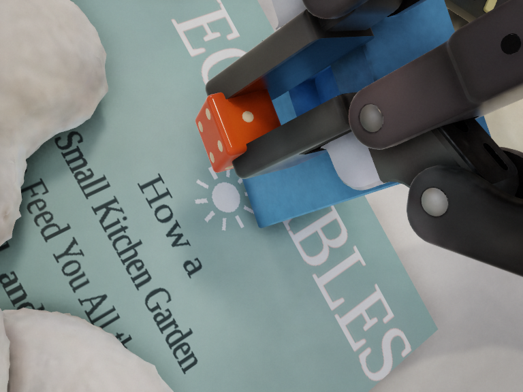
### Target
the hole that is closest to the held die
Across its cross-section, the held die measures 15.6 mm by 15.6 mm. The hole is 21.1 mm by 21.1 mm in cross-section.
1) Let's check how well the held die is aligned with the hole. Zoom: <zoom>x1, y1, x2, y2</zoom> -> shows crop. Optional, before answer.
<zoom>200, 0, 410, 210</zoom>
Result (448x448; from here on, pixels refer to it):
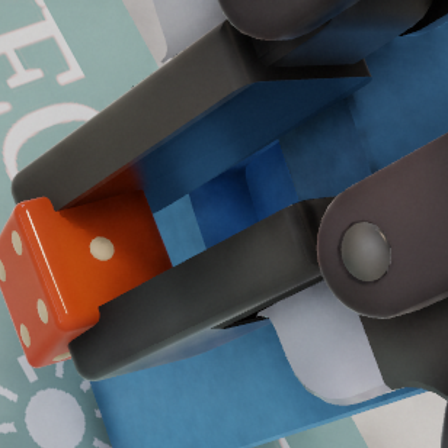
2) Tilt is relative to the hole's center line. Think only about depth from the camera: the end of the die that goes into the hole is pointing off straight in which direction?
Toward the camera
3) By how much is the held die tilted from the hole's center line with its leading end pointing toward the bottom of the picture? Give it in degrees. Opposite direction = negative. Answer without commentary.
-2
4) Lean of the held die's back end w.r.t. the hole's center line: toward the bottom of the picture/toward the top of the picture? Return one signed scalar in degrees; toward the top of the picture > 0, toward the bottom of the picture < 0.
-2
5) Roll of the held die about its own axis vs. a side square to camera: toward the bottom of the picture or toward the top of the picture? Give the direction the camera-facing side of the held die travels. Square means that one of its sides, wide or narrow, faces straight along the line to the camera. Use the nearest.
Up
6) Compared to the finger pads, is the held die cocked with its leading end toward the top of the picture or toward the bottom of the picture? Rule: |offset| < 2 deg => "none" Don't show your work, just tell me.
none
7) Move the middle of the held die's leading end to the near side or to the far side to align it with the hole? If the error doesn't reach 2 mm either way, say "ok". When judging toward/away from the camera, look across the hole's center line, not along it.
ok
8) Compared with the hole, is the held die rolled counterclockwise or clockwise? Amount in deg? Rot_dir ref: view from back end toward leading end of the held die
Counterclockwise, 6 deg
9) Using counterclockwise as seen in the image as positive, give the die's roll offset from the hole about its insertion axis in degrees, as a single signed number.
6
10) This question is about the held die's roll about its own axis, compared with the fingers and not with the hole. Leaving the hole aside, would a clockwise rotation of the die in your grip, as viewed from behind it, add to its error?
No
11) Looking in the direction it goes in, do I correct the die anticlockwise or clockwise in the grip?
clockwise
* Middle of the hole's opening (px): [251, 230]
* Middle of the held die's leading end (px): [143, 258]
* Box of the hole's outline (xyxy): [182, 115, 328, 333]
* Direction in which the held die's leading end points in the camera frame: [0.89, -0.28, 0.37]
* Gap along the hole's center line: 15.7 mm
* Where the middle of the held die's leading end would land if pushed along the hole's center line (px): [252, 233]
